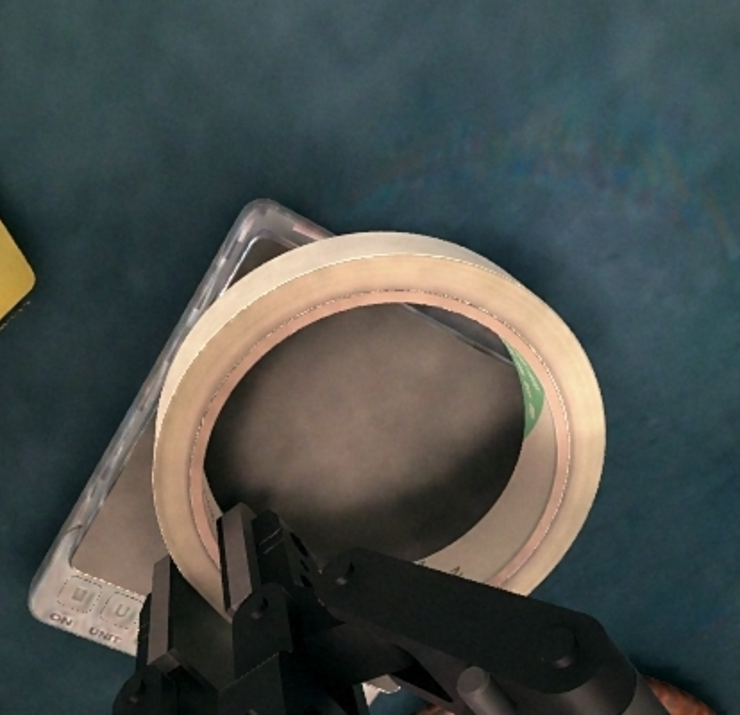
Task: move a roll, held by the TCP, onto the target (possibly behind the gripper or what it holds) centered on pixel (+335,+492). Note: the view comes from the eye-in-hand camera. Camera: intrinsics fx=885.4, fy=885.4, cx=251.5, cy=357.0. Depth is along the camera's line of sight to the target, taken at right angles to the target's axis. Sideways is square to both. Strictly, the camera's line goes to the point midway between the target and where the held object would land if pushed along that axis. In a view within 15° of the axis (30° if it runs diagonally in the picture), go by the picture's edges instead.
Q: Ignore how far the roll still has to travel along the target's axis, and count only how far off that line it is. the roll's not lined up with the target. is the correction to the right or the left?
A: to the left

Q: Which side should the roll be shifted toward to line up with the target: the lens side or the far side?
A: the far side

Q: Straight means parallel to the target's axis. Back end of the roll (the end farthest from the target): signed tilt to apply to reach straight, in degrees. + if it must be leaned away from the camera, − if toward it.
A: 2°

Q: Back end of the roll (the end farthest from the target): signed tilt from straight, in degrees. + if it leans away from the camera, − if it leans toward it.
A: -2°

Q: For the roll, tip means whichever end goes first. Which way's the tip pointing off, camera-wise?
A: Away from the camera.
